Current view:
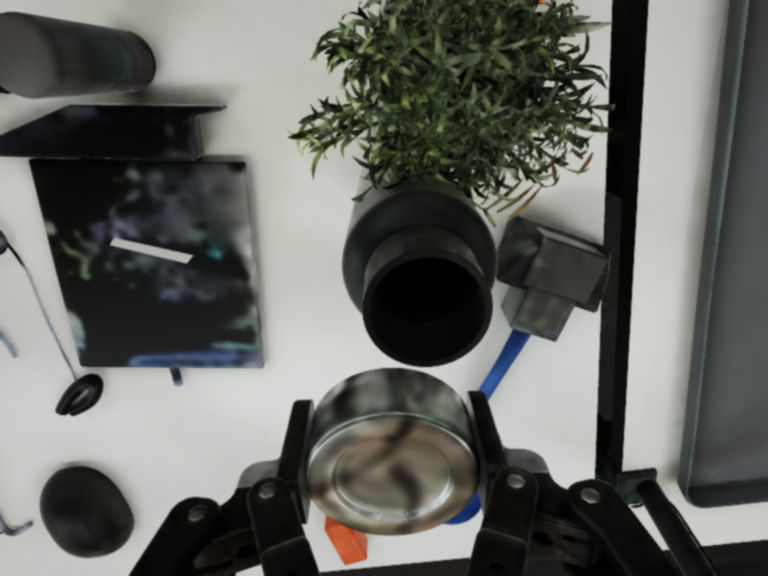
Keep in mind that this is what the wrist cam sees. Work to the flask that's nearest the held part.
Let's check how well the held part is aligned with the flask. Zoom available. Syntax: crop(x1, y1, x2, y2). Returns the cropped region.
crop(190, 206, 560, 576)
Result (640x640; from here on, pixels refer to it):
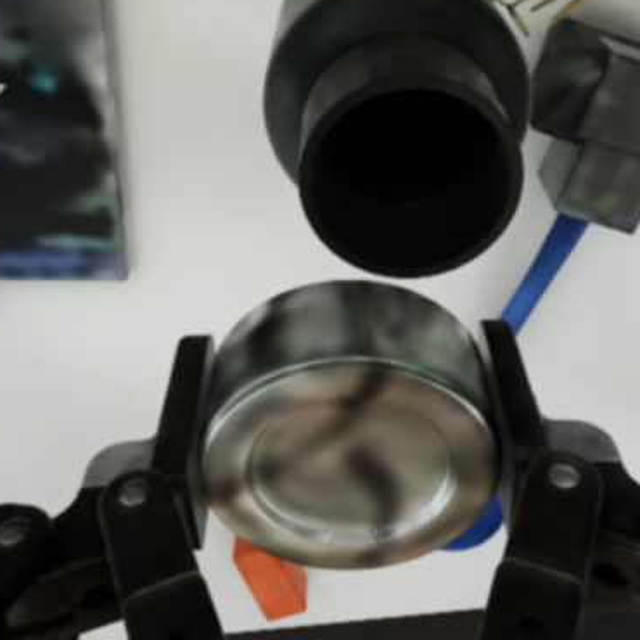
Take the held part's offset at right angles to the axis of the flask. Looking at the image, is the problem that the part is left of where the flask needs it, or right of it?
It's left of it.
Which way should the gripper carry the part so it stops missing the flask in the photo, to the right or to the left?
It should carry it to the right.
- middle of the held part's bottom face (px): (348,387)
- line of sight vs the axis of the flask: 26.4°
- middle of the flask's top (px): (411,182)
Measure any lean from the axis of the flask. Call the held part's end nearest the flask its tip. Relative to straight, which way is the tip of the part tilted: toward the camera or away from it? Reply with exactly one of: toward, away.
toward
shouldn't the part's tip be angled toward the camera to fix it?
no
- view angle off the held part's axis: 44.5°
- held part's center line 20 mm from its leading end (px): (350,464)
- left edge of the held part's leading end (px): (212,398)
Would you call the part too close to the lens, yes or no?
No
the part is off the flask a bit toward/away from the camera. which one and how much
away, 34.2 mm
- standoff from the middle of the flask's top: 23.8 mm
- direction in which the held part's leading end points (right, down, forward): [-0.01, -0.48, 0.88]
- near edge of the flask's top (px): (403,74)
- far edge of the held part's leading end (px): (360,481)
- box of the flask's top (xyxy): [298, 75, 524, 279]
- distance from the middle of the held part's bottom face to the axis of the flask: 38.4 mm
